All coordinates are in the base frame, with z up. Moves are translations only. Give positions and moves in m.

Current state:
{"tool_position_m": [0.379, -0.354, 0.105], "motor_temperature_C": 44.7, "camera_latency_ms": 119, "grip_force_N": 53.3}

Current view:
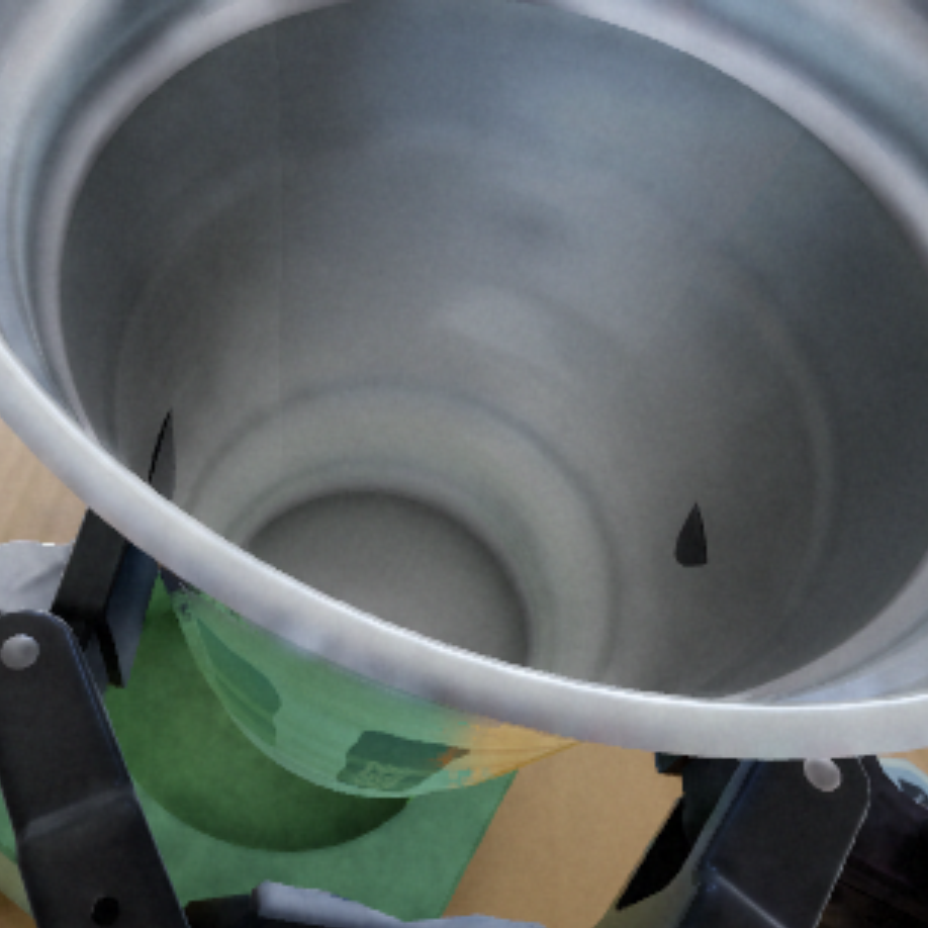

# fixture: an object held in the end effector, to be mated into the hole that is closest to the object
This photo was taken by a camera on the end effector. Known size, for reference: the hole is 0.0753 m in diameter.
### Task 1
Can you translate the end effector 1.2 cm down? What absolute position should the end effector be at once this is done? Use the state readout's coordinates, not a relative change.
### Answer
[0.379, -0.354, 0.093]
